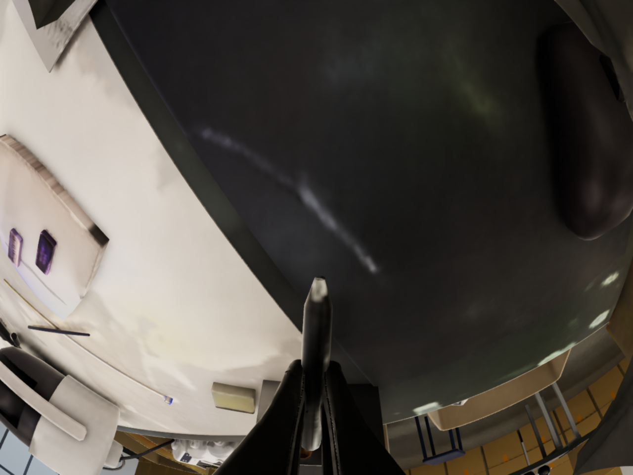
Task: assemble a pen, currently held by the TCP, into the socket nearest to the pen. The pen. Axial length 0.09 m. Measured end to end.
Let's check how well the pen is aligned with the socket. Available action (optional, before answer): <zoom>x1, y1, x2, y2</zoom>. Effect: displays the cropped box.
<zoom>260, 375, 360, 475</zoom>
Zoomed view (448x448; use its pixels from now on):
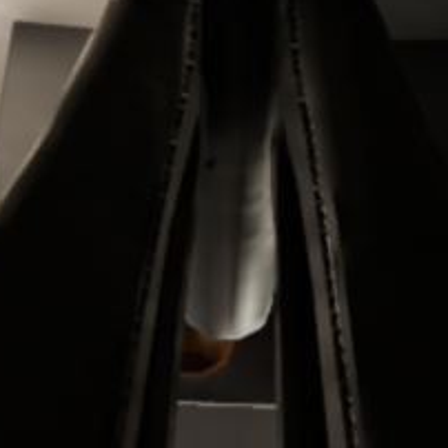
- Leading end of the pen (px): (225, 303)
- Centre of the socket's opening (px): (188, 337)
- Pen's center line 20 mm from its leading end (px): (231, 210)
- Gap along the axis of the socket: 35.4 mm
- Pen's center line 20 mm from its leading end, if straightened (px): (232, 245)
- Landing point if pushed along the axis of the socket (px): (217, 374)
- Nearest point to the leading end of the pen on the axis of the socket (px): (190, 257)
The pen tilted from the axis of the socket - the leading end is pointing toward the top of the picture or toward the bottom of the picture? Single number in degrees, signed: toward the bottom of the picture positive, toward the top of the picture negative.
+11
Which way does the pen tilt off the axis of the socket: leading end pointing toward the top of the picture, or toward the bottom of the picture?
Down
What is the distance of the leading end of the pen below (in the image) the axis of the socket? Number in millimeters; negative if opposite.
+5.3
